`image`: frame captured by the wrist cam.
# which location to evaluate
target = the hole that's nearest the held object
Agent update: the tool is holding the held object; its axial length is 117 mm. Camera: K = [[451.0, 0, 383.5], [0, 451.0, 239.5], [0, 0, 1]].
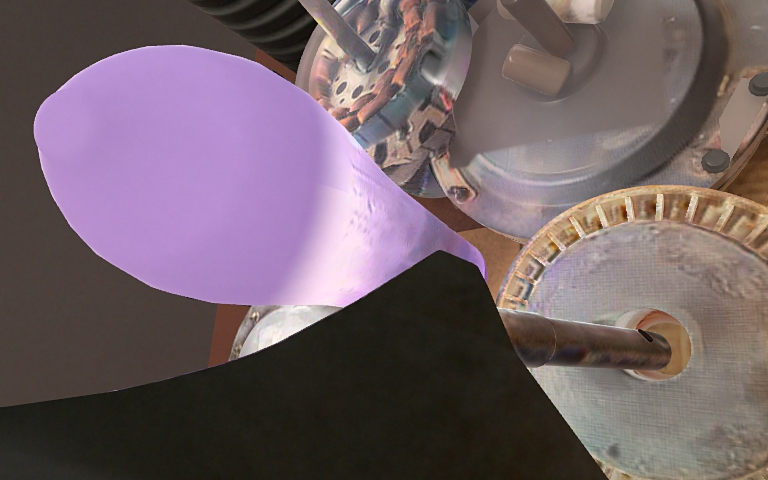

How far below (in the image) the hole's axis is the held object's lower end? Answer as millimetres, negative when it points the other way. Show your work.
Leading end at (651, 350), hole at (648, 344)
Gap along the axis ≈ 5.5 mm
Pushed straight in, it lands at (653, 351)
Its miss has a component of 7.3 px down in the image
Scale that way ≈ 2.74 px/mm
Offset = 7.3 / 2.74 = 2.7 mm
Answer: 2.7
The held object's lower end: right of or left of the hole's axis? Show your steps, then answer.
Leading end at (651, 350), hole at (648, 344)
Gap along the axis ≈ 5.5 mm
Pushed straight in, it lands at (653, 351)
Its miss has a component of 4.0 px right
Scale that way ≈ 3.02 px/mm
Offset = 4.0 / 3.02 = 1.3 mm
Answer: right
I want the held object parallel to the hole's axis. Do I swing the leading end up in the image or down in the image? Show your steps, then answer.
Leading end at (651, 350)
50 mm back along its center line: (571, 343)
If it were straight, that would be at (630, 348)
The difference has a component of 6.1 px up in the image
At about 3.51 px/mm, that's 6.1 / 3.51 = 1.7 mm
Its back end leans asin(1.7 / 50) = 2° that way, so its leading end points down in the image
Answer: up
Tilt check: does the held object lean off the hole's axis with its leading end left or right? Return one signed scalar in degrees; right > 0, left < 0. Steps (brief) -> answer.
Leading end at (651, 350)
50 mm back along its center line: (571, 343)
If it were straight, that would be at (630, 348)
The difference has a component of 60.3 px left
At about 3.67 px/mm, that's 60.3 / 3.67 = 16.4 mm
Its back end leans asin(16.4 / 50) = 19° that way, so its leading end points right
Answer: 19
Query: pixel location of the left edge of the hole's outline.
(608, 344)
